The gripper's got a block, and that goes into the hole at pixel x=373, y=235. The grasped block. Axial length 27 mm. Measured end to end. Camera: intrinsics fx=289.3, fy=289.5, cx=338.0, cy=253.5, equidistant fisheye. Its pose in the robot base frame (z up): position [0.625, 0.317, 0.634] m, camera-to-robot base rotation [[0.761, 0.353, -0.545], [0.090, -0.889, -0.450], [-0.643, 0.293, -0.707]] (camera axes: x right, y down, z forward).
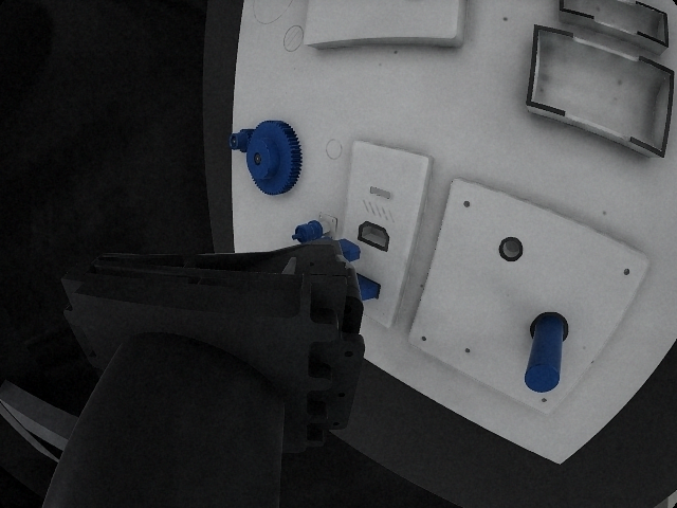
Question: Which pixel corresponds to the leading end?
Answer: (350, 247)
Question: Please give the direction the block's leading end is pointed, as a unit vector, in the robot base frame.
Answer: [0.17, 0.01, -0.99]
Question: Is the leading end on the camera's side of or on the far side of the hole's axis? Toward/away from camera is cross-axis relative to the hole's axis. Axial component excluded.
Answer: far side
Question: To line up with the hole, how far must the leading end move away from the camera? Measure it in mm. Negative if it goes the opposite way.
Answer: -9.9
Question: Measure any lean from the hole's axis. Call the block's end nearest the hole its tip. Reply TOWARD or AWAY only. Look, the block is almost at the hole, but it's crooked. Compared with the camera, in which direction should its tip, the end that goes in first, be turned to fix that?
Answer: AWAY
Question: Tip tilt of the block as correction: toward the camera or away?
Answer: As correction, the tip should be tilted 8° away from the camera.
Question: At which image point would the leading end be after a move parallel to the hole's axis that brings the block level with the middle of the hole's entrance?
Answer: (363, 242)
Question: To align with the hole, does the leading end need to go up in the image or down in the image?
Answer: up
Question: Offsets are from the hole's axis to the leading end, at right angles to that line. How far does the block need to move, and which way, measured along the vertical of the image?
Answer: 1.3 mm toward the top
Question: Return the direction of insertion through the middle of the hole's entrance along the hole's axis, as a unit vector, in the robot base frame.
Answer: [0.00, 0.00, -1.00]
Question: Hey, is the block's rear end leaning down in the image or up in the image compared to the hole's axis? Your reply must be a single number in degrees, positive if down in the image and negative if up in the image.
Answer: -6
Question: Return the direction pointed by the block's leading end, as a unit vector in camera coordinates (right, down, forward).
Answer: [0.76, -0.24, 0.60]
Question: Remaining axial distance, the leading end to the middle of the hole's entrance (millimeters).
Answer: 12.9 mm
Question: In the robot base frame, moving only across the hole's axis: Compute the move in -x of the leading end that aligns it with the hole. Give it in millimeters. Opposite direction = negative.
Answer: -6.9
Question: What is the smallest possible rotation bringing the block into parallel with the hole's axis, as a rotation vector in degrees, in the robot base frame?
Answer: [0, 10, 0]
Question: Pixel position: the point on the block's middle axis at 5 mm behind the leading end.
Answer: (344, 249)
